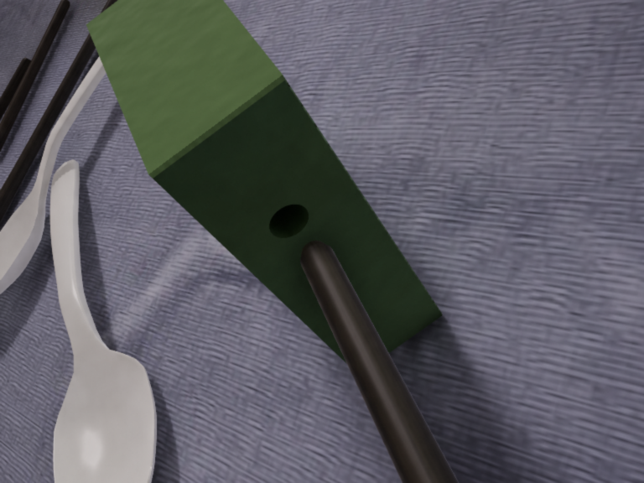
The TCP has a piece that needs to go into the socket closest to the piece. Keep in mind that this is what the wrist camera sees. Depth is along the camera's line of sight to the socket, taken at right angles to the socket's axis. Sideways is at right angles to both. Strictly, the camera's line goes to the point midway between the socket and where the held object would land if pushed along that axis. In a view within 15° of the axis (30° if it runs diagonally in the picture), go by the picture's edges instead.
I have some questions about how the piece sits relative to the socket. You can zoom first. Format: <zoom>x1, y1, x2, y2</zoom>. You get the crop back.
<zoom>180, 100, 530, 450</zoom>
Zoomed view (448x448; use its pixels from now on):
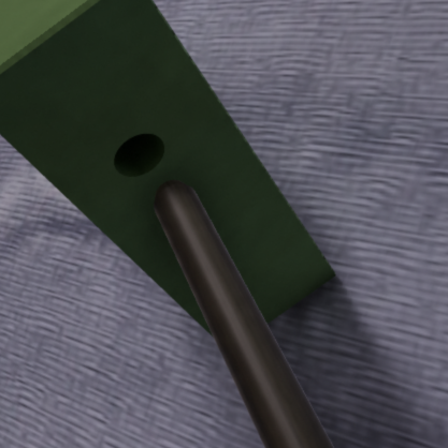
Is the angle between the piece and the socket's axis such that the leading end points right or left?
right
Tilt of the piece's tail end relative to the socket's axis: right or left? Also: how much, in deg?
left, 4°
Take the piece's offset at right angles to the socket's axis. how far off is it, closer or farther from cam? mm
closer, 2 mm
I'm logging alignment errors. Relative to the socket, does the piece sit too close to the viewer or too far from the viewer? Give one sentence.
It sits too close to the viewer.
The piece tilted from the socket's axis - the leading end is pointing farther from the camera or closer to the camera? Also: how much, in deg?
farther, 2°
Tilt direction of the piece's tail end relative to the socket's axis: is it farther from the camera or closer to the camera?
closer
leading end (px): (170, 191)
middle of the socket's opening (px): (139, 155)
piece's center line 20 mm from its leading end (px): (247, 346)
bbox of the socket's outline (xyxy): [114, 133, 164, 176]
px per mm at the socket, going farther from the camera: 6.4
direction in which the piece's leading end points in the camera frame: [-0.34, -0.64, 0.69]
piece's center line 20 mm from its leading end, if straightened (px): (263, 340)
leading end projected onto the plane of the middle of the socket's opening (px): (136, 138)
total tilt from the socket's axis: 4°
